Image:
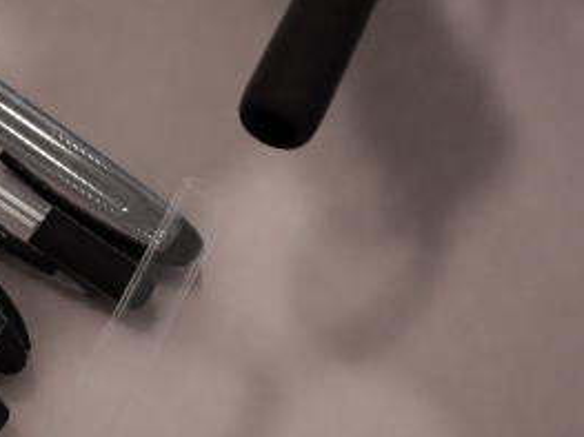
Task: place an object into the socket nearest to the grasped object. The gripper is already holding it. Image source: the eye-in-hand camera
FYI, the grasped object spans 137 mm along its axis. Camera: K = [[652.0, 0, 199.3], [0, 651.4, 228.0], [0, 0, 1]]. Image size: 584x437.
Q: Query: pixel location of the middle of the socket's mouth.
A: (272, 127)
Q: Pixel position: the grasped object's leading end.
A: (208, 191)
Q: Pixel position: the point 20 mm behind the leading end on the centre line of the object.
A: (117, 366)
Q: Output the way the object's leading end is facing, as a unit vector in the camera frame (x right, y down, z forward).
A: [0.45, -0.88, 0.18]
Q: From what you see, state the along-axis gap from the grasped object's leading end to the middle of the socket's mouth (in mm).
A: 10.9 mm
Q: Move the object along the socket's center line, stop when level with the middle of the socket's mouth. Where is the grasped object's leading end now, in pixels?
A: (251, 108)
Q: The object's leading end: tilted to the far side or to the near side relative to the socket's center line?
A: Near side
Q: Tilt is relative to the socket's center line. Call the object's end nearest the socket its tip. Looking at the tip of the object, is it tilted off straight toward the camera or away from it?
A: Toward
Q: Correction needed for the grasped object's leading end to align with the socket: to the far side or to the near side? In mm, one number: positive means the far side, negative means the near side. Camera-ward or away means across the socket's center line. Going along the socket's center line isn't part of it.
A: 1.7
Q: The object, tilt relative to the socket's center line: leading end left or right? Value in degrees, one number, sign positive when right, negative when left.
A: 0
